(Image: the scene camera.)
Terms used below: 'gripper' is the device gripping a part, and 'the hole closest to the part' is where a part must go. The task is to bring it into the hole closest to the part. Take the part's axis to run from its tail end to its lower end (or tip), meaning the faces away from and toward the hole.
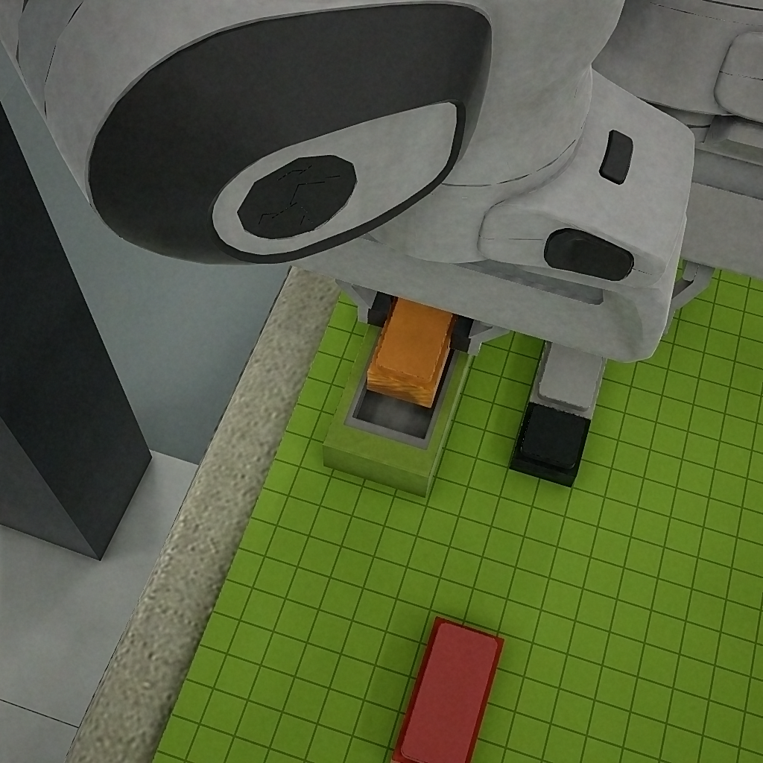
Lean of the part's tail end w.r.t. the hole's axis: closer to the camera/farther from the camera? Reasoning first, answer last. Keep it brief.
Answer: If it were straight, the part would be seen about 30° from end-on
It's seen about 28° from end-on
Its tail end leans 30 - 28 = 2° closer to the camera, so its lower end points farther from the camera
Answer: Closer
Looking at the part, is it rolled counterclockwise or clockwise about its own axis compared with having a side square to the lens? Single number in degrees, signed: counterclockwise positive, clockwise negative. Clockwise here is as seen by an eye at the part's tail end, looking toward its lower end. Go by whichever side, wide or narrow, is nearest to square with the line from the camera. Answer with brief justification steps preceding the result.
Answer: Across its lower end, its midline runs from (386, 333) to (449, 351)
Square to the camera, that would run from (385, 338) to (450, 346)
So it's rolled about 11° clockwise
Answer: -11
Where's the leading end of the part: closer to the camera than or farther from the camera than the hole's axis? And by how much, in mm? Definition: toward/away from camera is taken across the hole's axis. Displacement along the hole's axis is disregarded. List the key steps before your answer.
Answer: Lower end at (417, 342), hole at (409, 368)
Gap along the axis ≈ 7.6 mm
Pushed straight in, it lands at (417, 349)
Its miss has a component of 19.2 px farther from the camera
Scale that way ≈ 1.79 px/mm
Offset = 19.2 / 1.79 = 10.7 mm
Answer: Farther, 10.7 mm
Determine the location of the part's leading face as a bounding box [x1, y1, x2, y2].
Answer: [366, 279, 466, 408]
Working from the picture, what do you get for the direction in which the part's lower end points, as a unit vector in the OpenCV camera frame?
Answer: [-0.02, 0.43, 0.90]
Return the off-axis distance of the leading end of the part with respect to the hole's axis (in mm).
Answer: 11.1 mm
